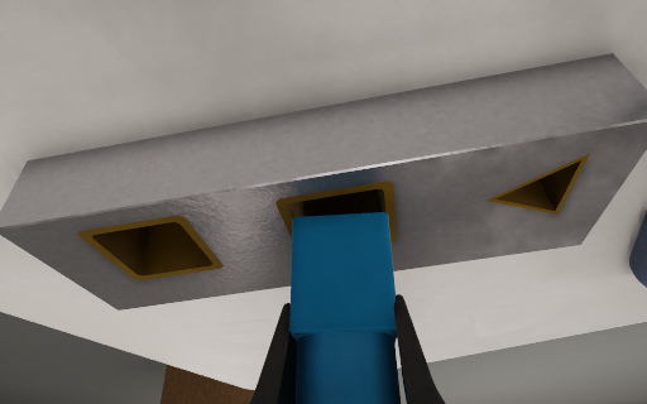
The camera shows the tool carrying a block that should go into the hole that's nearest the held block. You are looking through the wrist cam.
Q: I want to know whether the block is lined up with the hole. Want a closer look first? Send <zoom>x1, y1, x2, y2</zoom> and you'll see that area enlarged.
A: <zoom>120, 54, 470, 404</zoom>
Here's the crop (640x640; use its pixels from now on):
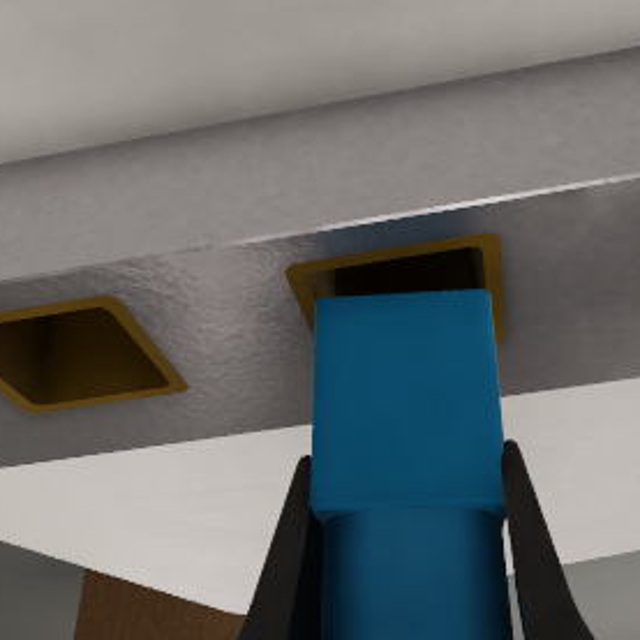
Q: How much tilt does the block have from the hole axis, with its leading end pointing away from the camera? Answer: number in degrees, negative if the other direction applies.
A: -4
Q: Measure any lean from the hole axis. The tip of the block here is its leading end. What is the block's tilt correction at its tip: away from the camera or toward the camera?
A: The tip needs 4° away from the camera.
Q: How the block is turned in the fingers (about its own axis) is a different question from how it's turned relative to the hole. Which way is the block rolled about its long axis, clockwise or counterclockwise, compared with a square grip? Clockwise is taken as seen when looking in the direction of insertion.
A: Clockwise
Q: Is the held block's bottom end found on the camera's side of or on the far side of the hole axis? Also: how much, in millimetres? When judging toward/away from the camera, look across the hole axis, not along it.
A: Far side, 0.5 mm
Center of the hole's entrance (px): (403, 308)
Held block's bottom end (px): (406, 333)
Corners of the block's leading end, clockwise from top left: (313, 297), (490, 287), (484, 363), (337, 370)
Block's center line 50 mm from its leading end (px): (416, 602)
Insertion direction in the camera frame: [-0.07, -0.79, 0.61]
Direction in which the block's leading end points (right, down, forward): [-0.01, -0.84, 0.54]
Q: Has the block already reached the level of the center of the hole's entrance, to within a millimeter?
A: No
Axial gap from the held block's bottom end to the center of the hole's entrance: 5.7 mm
